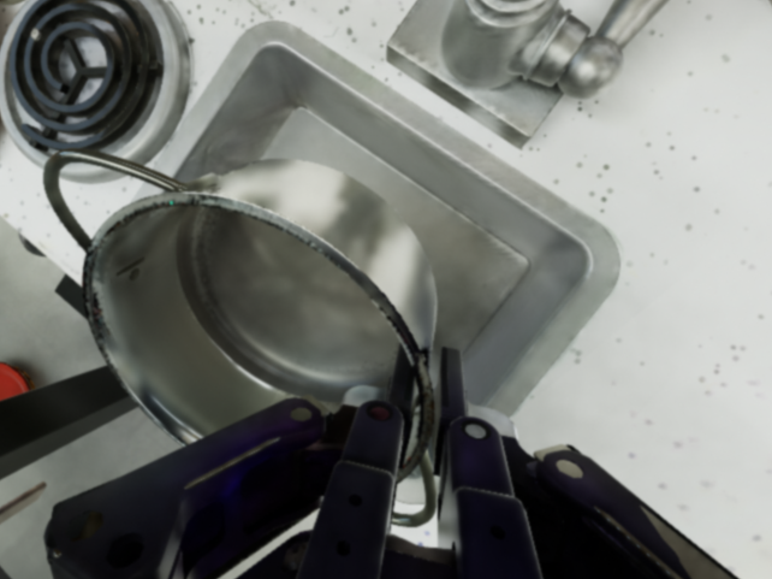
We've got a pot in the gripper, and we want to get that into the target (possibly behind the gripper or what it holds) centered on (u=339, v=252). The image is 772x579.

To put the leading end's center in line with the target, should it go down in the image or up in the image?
up

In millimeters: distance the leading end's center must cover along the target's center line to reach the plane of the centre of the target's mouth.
Unclear from nearly end-on: probably 29 to 54 mm. A look from the side would settle it.

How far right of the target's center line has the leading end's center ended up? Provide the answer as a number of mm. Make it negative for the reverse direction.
-7.4

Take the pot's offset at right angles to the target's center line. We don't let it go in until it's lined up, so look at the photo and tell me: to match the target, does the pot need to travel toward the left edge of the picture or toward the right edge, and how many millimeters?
Toward the right edge, 7.4 mm
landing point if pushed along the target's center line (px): [327, 277]
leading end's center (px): [307, 280]
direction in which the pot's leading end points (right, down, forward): [0.34, -0.47, 0.81]
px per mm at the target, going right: 1.7
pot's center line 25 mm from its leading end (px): [284, 312]

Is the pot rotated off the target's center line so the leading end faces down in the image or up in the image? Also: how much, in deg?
29 deg up

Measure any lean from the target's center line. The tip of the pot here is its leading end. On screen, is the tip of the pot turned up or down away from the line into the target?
up
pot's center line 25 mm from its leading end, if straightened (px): [293, 283]
